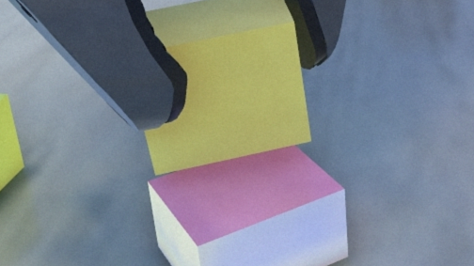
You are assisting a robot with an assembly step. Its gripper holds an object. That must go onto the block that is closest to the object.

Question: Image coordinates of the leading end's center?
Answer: (228, 134)
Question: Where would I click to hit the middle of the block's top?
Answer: (244, 184)
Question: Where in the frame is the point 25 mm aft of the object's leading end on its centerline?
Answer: (207, 23)
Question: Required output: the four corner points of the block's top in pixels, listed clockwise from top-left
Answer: (146, 180), (283, 133), (345, 189), (197, 247)
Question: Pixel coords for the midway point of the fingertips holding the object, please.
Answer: (227, 107)
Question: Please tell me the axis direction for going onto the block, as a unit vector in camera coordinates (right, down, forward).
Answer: [0.06, 0.91, 0.42]
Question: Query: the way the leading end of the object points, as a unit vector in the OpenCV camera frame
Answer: [0.12, 0.88, 0.46]
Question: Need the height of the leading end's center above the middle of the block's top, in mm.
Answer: 3.6 mm
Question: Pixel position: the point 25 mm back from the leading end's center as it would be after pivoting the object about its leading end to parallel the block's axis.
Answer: (215, 19)
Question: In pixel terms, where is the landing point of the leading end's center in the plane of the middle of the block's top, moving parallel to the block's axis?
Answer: (230, 150)
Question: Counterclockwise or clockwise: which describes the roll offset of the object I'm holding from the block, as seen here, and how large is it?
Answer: Clockwise, 18.1°.
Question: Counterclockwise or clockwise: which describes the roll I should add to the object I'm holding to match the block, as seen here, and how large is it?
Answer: Counterclockwise, 18.1°.
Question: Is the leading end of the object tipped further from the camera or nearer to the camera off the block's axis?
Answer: further
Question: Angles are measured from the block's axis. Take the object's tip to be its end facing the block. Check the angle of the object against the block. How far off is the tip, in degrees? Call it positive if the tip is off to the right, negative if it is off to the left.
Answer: +3.6°
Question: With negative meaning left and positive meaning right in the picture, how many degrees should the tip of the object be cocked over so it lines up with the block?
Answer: -3.6°
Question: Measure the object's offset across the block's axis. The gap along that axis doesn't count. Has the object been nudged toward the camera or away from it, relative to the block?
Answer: Away from it
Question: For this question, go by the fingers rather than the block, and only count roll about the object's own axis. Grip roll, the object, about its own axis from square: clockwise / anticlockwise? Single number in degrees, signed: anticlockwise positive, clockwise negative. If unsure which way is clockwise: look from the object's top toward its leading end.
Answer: -18.3
